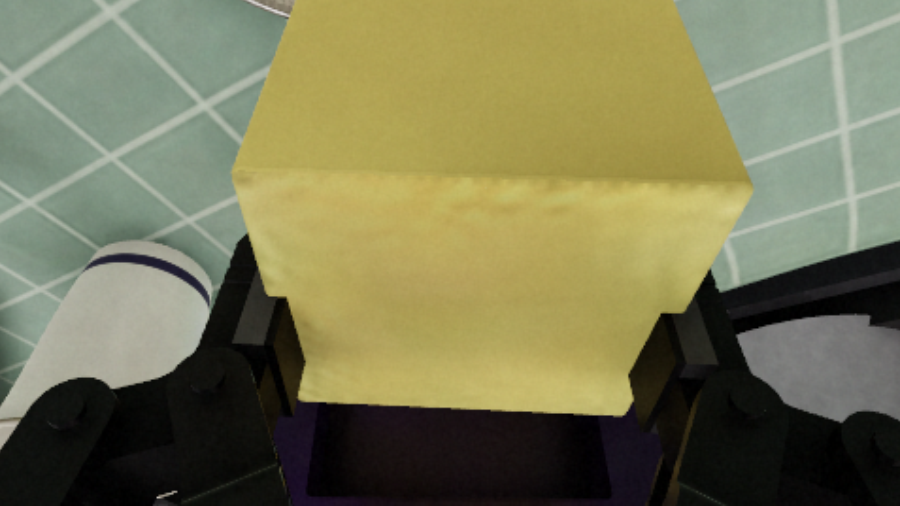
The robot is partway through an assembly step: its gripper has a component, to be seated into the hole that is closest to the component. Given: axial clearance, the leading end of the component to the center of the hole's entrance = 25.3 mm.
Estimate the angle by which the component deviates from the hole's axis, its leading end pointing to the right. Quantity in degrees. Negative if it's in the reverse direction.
-1

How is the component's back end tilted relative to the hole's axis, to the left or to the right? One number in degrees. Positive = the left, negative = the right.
-1

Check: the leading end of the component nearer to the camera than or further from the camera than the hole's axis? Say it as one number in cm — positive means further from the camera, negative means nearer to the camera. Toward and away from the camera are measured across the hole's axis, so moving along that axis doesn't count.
0.94

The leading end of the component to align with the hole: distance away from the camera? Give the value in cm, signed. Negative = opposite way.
-0.94

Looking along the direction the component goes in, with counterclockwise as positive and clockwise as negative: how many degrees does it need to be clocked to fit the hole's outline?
2°

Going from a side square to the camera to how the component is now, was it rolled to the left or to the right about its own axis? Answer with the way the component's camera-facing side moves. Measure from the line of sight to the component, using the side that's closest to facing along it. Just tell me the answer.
right

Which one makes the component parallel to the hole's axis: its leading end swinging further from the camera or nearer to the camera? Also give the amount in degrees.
1° nearer

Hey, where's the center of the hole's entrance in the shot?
(456, 368)

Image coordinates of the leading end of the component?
(462, 285)

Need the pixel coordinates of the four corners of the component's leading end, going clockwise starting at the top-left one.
(340, 185), (587, 196), (626, 418), (297, 402)

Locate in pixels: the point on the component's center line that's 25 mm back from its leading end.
(469, 218)

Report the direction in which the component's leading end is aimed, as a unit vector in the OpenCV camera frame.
[-0.03, 0.66, 0.75]

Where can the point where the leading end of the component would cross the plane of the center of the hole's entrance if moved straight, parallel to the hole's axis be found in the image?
(458, 339)
